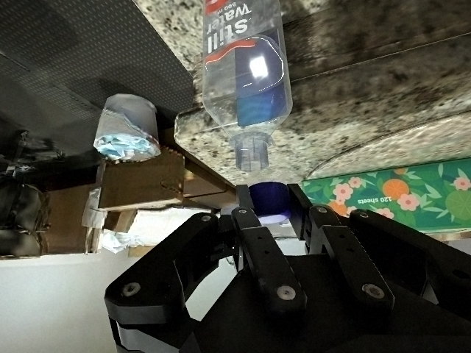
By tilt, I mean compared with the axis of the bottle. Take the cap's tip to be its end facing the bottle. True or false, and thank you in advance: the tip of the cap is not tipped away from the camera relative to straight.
False

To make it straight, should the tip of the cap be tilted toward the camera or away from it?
The tip should be tilted 6° toward the camera.

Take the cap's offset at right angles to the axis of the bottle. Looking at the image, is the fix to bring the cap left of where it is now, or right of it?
The fix is to bring it left.
